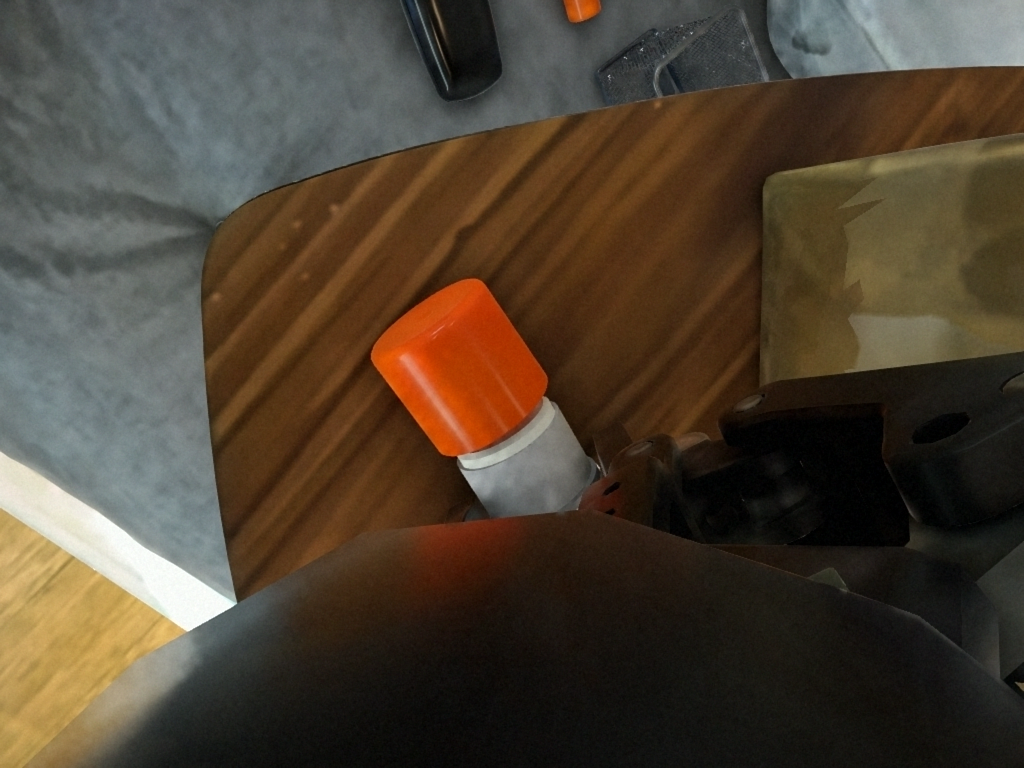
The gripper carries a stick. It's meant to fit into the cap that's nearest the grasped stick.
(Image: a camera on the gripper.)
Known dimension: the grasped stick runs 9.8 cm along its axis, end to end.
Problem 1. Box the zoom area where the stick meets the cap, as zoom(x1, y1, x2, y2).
zoom(430, 310, 660, 540)
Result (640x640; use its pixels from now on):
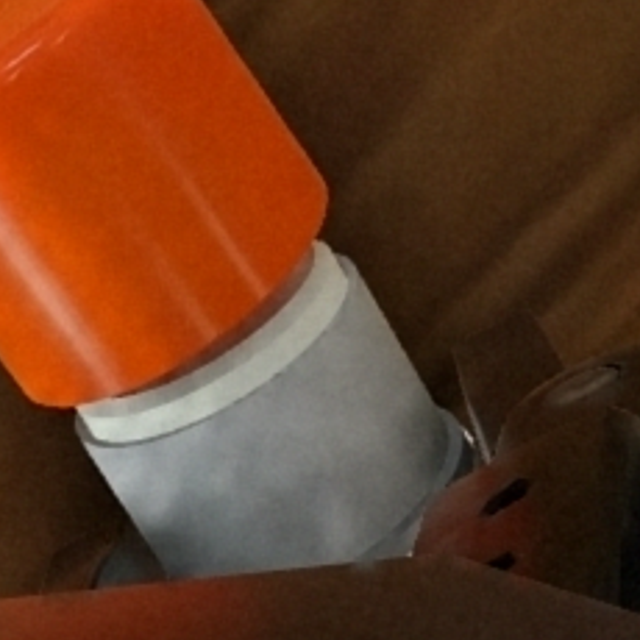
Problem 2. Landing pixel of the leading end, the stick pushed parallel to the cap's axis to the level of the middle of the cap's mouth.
(174, 286)
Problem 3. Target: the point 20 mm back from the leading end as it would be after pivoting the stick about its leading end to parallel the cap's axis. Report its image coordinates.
(333, 506)
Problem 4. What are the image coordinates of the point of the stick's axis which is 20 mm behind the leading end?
(321, 519)
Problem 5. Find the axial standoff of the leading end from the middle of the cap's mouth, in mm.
2.6 mm
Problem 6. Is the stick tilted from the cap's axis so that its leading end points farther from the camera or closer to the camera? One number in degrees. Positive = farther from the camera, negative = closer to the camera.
1.8
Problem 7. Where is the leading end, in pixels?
(193, 312)
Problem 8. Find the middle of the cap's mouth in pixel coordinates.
(175, 285)
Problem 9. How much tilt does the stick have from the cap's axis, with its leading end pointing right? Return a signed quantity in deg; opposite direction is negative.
4.0
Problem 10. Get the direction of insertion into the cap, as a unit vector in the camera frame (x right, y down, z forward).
[-0.54, -0.77, -0.34]
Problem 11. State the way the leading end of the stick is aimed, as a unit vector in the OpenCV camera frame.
[-0.49, -0.82, -0.30]
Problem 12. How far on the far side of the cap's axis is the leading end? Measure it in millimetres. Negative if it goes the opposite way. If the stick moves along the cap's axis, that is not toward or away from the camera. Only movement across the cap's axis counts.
-0.1
